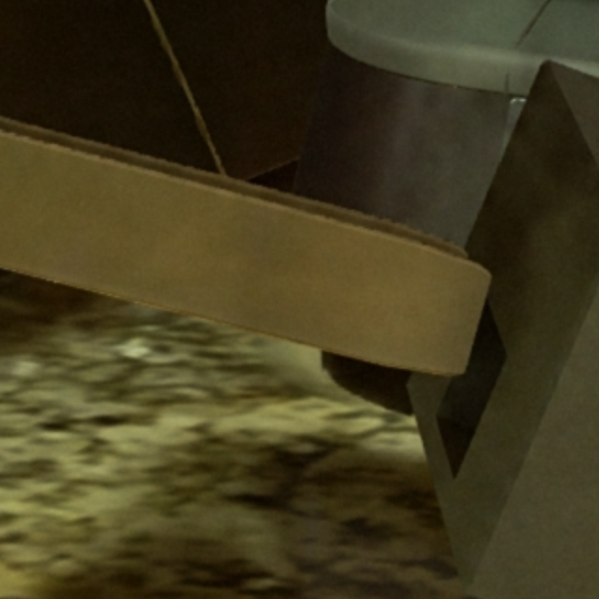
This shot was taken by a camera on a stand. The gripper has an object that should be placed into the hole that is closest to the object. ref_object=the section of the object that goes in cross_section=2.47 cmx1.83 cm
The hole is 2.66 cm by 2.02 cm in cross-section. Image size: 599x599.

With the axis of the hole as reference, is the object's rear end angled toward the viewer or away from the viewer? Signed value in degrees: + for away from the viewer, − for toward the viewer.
2
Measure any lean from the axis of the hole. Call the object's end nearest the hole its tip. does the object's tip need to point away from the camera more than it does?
yes
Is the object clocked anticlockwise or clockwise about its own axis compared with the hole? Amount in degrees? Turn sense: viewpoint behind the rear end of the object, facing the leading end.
Anticlockwise, 11°
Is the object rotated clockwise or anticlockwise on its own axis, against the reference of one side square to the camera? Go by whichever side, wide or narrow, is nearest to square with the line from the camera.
Clockwise
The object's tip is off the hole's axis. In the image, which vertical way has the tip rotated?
Up
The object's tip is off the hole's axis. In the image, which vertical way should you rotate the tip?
Down
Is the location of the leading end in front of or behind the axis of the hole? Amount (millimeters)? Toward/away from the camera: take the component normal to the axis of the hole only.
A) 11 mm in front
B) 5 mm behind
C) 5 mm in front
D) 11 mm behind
C
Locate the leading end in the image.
[465, 312]
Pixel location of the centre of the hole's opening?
[470, 387]
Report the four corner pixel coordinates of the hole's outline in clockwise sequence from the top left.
[485, 296], [507, 356], [454, 481], [435, 416]
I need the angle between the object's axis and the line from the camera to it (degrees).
80°
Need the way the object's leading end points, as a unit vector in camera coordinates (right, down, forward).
[0.95, 0.25, 0.21]
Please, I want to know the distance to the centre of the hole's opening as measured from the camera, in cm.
58.1 cm
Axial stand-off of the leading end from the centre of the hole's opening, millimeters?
5 mm
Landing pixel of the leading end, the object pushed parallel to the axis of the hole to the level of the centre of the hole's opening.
[499, 324]
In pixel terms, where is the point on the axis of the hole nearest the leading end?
[436, 375]
